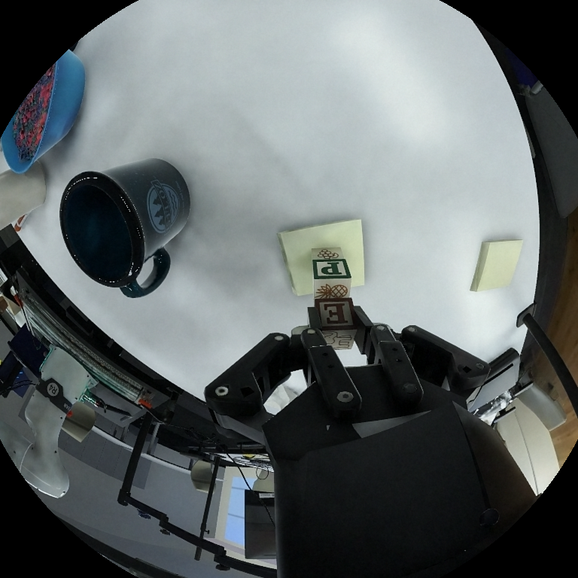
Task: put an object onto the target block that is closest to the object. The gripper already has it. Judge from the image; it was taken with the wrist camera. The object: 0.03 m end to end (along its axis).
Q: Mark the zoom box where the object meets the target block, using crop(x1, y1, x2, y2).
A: crop(270, 260, 380, 370)
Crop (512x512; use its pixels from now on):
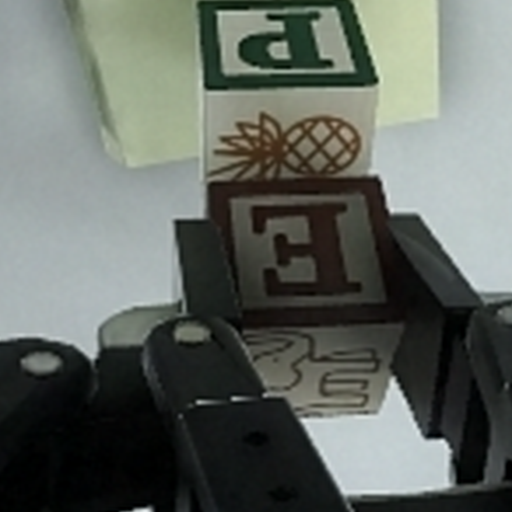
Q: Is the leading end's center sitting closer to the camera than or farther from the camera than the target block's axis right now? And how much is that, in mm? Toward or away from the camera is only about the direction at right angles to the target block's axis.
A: farther, 13.0 mm
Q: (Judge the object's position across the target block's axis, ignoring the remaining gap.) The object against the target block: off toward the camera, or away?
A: away
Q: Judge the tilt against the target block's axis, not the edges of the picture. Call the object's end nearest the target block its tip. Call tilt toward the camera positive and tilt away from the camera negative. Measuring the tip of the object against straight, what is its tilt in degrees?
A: +9.5°
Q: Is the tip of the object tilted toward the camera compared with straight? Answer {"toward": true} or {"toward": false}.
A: {"toward": true}
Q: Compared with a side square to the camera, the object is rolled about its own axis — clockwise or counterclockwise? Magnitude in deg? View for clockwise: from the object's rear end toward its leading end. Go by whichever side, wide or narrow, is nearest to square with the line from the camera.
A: clockwise, 10.5°
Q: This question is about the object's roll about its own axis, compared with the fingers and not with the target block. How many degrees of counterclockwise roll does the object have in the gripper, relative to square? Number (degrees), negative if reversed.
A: 0.9
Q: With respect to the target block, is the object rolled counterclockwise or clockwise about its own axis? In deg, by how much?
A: clockwise, 1.5°
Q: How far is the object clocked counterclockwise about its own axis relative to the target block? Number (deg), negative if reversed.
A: -1.5
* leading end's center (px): [286, 232]
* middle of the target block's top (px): [288, 155]
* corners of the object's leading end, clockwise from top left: [206, 179], [381, 174], [356, 278], [200, 284]
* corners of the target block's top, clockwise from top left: [202, 86], [381, 81], [365, 217], [203, 222]
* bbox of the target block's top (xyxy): [202, 81, 381, 222]
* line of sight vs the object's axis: 51.9°
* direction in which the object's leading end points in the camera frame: [0.01, -0.72, 0.70]
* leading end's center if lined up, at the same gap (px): [292, 174]
